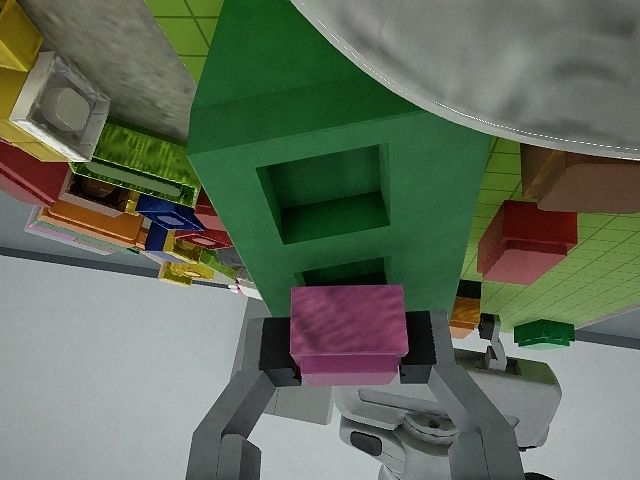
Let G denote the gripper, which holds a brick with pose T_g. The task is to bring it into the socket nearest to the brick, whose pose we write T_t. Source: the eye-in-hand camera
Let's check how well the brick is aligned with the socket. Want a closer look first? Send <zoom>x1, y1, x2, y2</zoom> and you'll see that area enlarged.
<zoom>190, 110, 510, 430</zoom>
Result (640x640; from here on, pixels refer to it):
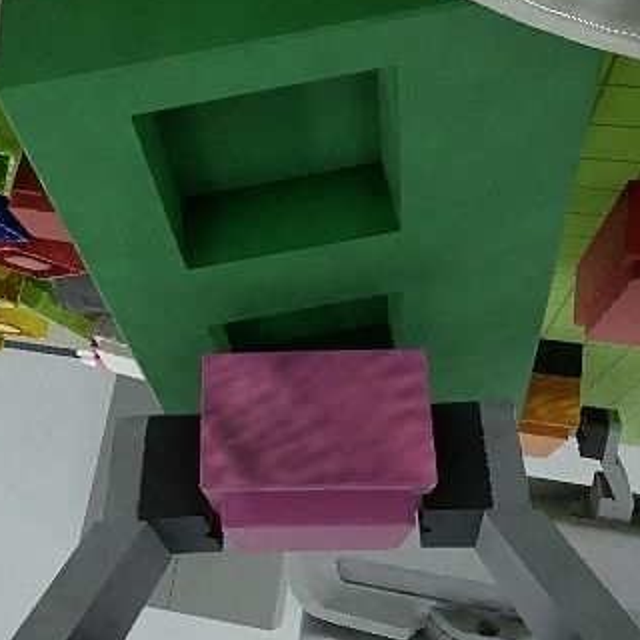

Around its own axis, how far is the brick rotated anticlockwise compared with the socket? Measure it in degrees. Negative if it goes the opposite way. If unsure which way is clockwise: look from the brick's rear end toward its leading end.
-5.0

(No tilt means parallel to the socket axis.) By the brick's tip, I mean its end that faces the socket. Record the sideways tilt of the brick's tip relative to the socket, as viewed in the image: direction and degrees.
Right, 7.8°

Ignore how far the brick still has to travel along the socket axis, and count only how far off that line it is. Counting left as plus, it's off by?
1 mm

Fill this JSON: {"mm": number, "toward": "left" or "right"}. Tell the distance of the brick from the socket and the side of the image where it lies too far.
{"mm": 1, "toward": "left"}

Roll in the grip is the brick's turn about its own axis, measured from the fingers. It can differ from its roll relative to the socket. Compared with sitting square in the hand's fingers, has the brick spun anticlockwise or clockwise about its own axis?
clockwise

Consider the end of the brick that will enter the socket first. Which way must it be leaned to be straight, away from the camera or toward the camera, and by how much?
Away from the camera, 10.5°

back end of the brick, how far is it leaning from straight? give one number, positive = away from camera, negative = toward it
+10.5°

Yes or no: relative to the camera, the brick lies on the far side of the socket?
No

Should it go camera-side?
No.

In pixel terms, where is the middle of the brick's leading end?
(312, 383)

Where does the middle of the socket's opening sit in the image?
(313, 357)

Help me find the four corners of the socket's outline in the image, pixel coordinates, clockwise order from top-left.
(207, 326), (402, 291), (404, 383), (238, 412)

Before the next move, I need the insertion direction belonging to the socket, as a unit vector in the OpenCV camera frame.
[-0.12, -0.80, 0.59]

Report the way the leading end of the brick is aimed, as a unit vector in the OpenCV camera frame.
[-0.01, -0.90, 0.43]

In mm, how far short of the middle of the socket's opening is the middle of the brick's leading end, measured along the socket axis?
12 mm

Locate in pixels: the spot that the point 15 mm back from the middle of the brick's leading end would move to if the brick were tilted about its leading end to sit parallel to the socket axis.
(327, 472)

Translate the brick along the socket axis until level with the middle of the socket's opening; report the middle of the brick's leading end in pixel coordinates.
(301, 321)

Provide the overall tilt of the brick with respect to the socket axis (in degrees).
13.0
